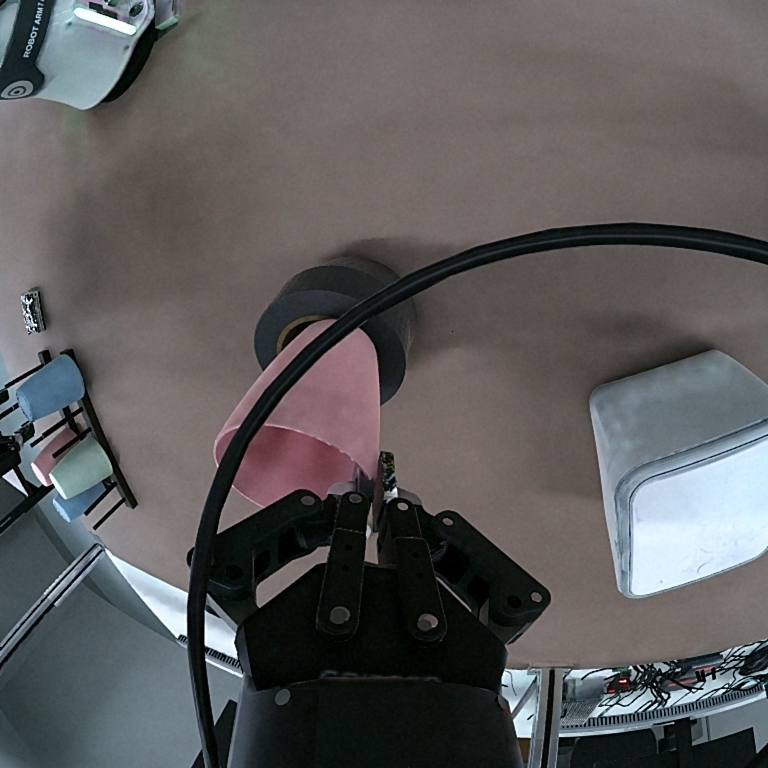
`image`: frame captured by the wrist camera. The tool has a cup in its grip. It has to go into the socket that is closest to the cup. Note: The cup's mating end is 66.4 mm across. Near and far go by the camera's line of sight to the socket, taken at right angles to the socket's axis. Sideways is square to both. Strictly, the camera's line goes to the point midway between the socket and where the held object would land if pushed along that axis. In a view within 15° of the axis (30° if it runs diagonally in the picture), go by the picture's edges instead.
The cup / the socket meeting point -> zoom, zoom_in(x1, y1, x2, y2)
zoom_in(180, 250, 460, 530)
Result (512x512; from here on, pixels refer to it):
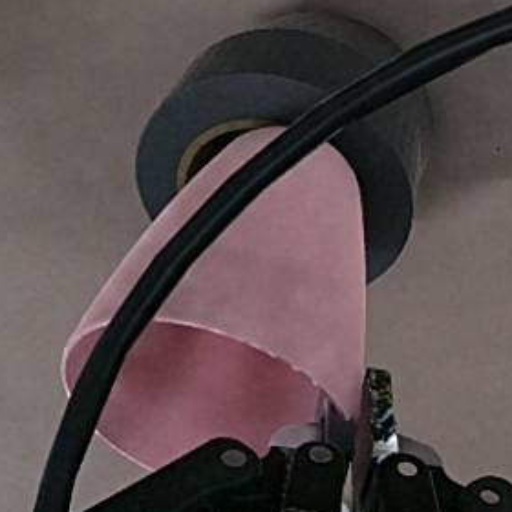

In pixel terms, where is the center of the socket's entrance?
[268, 202]

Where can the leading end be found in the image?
[287, 186]

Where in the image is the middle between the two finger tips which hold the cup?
[348, 389]

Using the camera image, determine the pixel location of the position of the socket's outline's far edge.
[247, 258]

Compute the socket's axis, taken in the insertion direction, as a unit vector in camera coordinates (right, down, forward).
[0.13, -0.67, 0.73]

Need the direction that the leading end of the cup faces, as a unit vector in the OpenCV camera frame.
[0.13, -0.65, 0.75]

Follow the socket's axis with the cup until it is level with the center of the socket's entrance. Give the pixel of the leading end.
[290, 180]

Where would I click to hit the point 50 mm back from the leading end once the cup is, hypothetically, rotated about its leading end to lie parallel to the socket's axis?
[252, 283]

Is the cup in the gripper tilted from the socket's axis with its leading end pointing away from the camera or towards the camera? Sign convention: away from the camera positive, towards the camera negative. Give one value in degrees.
1

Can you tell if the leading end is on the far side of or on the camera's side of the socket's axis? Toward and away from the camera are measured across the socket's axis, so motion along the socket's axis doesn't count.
camera's side

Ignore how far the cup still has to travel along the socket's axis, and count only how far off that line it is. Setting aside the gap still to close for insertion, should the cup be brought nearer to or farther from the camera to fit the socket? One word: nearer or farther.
farther

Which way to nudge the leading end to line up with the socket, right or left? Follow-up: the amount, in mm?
left, 4.7 mm

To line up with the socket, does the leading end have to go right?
no

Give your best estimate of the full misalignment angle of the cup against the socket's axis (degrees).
1°
